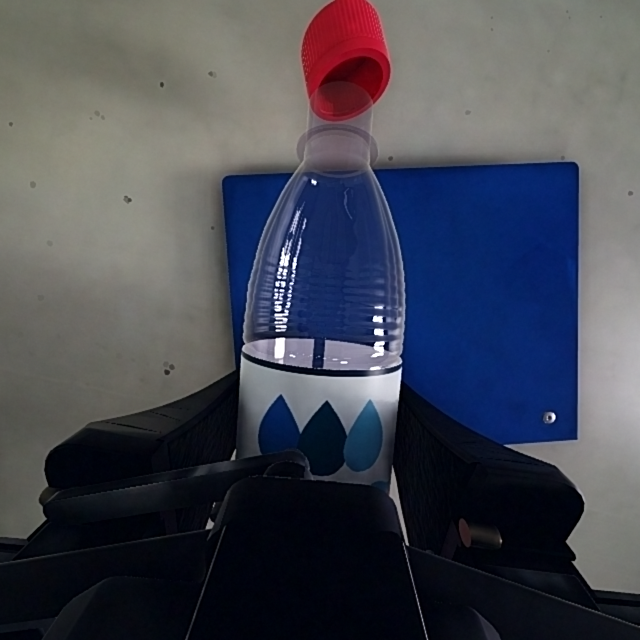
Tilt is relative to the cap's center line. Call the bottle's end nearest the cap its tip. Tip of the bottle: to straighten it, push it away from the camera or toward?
Toward
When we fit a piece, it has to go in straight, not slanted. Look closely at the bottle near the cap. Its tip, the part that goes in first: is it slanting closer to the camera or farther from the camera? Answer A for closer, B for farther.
B
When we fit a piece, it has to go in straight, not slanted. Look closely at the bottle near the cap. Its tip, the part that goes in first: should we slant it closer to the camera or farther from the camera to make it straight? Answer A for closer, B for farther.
A
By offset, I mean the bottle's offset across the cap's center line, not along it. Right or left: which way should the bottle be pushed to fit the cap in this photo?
It should be pushed to the right.
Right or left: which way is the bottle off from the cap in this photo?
It's off to the left.
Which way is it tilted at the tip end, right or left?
right
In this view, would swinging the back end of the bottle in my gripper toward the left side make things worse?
Yes
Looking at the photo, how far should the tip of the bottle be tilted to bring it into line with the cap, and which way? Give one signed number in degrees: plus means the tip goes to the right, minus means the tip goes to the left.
-16°
